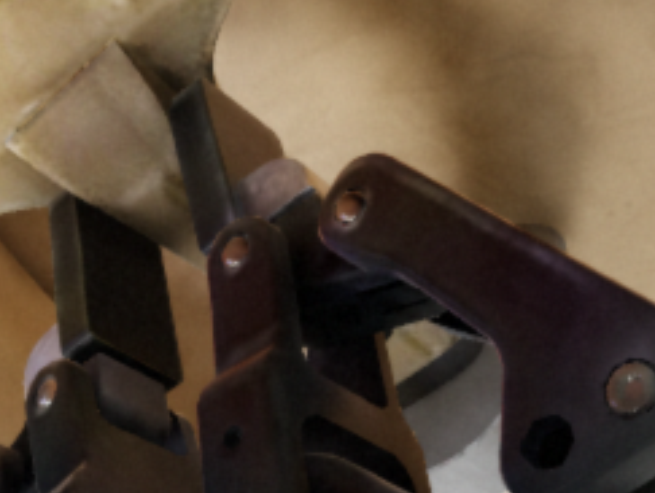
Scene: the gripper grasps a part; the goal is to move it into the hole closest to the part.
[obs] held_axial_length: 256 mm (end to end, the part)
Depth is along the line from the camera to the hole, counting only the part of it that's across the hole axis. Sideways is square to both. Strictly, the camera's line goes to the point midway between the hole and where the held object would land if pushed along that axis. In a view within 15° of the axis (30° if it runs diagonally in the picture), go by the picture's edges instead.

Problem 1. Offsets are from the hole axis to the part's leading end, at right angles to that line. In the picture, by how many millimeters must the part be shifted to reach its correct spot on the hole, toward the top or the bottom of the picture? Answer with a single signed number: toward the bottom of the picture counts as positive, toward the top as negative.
+2.0 mm

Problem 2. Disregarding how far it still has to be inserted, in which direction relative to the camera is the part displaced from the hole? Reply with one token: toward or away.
away

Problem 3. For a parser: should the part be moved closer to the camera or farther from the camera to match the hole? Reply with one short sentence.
It should be moved closer to the camera.
